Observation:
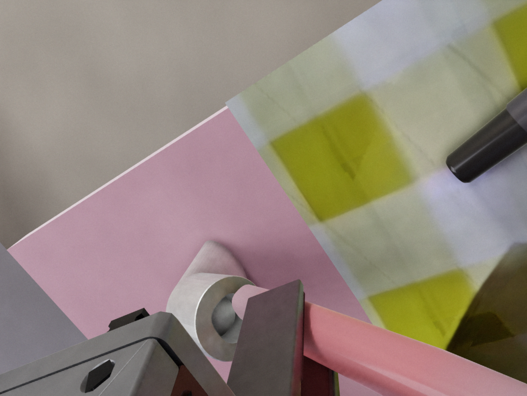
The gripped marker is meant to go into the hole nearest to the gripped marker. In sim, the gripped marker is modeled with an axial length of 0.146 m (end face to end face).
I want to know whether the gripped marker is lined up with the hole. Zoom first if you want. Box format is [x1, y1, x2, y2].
[160, 200, 340, 380]
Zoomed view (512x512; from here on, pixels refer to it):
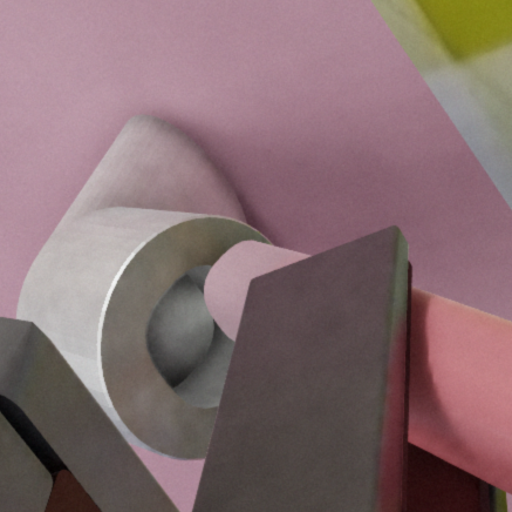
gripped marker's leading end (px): x=243, y=290
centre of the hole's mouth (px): x=206, y=336
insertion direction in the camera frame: [-0.57, 0.09, 0.81]
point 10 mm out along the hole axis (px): x=238, y=344
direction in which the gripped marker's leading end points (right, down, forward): [-0.55, -0.03, 0.84]
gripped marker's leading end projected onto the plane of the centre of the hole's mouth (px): x=199, y=282
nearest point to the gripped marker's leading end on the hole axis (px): x=251, y=346
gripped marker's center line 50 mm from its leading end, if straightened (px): x=456, y=327
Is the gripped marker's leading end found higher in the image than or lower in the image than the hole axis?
higher
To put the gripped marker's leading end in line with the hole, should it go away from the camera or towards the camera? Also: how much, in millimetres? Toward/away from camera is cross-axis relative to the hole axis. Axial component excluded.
away, 3.5 mm
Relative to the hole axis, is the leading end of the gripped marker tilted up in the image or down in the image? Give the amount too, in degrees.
up, 7°
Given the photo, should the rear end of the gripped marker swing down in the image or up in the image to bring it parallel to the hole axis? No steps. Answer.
up
